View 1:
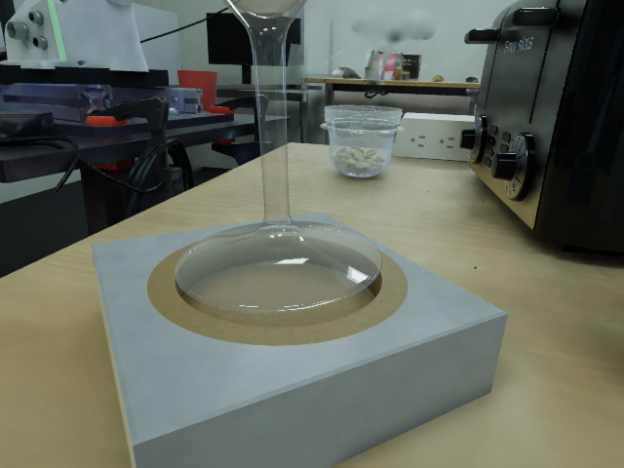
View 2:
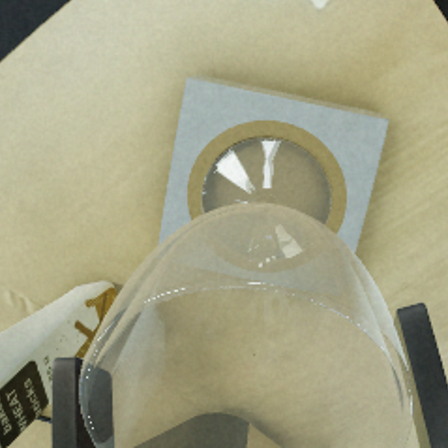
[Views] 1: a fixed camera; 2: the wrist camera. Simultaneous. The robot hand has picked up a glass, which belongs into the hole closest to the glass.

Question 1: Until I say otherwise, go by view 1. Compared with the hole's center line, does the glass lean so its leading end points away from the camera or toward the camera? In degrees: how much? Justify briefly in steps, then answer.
If it were straight, the glass would be seen about 66° from end-on
It's seen about 65° from end-on
Its back end leans 66 - 65 = 1° toward the camera, so its leading end points away from the camera
Answer: Away, 1°

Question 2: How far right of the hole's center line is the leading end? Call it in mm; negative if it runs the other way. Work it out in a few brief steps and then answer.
Leading end at (279, 260), hole at (280, 271)
Gap along the axis ≈ 4.8 mm
Pushed straight in, it lands at (279, 271)
Its miss has a component of 0.7 px left
Scale that way ≈ 2.51 px/mm
Offset = 0.7 / 2.51 = 0.3 mm
Answer: -0.3

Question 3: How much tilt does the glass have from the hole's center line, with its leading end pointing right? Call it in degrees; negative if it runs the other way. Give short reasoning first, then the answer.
Leading end at (279, 260)
50 mm back along its center line: (272, 131)
If it were straight, that would be at (280, 131)
The difference has a component of 7.7 px left
At about 2.83 px/mm, that's 7.7 / 2.83 = 2.7 mm
Its back end leans asin(2.7 / 50) = 3° that way, so its leading end points right
Answer: 3
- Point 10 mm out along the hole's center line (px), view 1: (280, 248)
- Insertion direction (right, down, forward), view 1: [-0.03, 0.94, 0.35]
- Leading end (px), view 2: (266, 202)
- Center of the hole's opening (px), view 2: (266, 199)
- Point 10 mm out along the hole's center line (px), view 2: (265, 204)
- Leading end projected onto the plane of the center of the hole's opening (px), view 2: (266, 199)

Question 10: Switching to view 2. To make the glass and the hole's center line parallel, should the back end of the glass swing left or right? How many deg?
Left, 1°
